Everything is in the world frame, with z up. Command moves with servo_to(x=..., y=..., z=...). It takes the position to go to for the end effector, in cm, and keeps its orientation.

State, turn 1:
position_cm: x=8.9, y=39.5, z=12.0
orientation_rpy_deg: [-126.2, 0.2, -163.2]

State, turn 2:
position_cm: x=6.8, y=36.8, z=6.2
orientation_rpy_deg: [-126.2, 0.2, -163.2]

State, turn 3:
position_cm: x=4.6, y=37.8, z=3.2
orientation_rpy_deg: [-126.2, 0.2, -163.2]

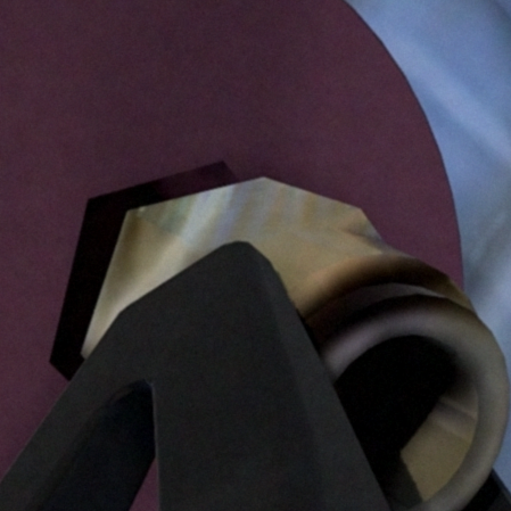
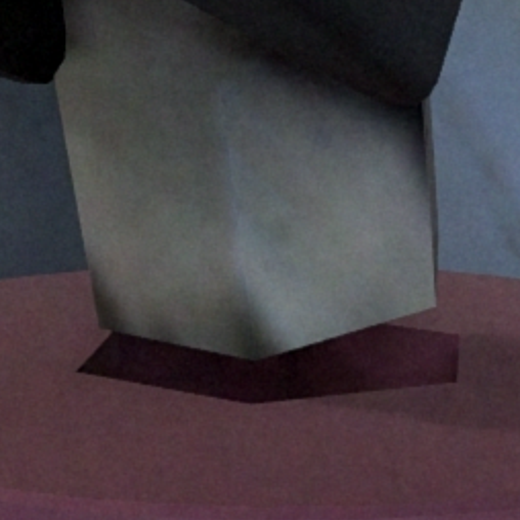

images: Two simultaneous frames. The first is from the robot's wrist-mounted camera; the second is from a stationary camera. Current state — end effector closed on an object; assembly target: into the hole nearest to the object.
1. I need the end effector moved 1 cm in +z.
servo_to(x=4.6, y=37.8, z=4.2)
